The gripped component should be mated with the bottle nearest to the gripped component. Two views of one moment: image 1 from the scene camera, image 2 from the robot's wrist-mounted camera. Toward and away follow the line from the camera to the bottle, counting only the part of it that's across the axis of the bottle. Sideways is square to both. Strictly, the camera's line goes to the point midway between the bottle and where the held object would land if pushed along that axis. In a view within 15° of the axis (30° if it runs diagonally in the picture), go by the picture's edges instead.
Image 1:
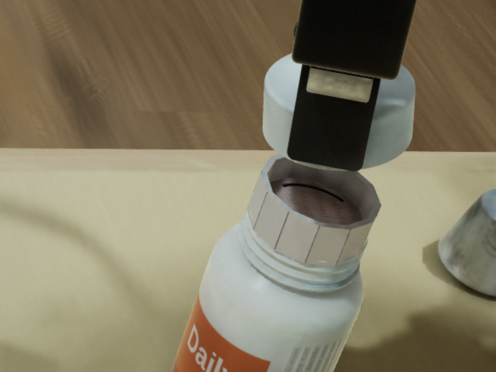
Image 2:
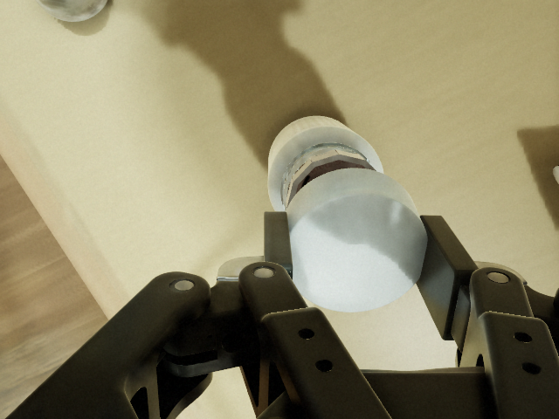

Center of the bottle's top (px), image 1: x=321, y=188
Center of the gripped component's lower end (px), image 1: x=337, y=130
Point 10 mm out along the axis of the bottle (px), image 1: x=331, y=162
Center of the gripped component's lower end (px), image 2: x=349, y=228
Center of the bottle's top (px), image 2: x=339, y=206
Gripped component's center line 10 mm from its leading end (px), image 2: x=353, y=245
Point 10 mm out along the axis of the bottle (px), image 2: x=343, y=213
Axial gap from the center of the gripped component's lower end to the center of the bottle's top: 21.8 mm
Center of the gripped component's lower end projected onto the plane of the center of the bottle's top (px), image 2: x=340, y=211
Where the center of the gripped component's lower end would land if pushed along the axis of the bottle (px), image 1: x=315, y=187
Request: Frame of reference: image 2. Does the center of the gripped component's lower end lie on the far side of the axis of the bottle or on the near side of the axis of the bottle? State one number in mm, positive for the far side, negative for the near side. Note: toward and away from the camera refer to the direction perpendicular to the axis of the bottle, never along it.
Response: +2.0
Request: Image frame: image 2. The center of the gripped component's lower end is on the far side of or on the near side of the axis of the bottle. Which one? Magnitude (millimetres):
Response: 2.0 mm to the far side
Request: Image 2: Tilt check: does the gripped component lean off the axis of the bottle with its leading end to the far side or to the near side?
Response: Near side
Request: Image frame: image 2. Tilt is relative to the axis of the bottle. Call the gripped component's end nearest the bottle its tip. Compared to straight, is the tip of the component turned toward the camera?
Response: Yes
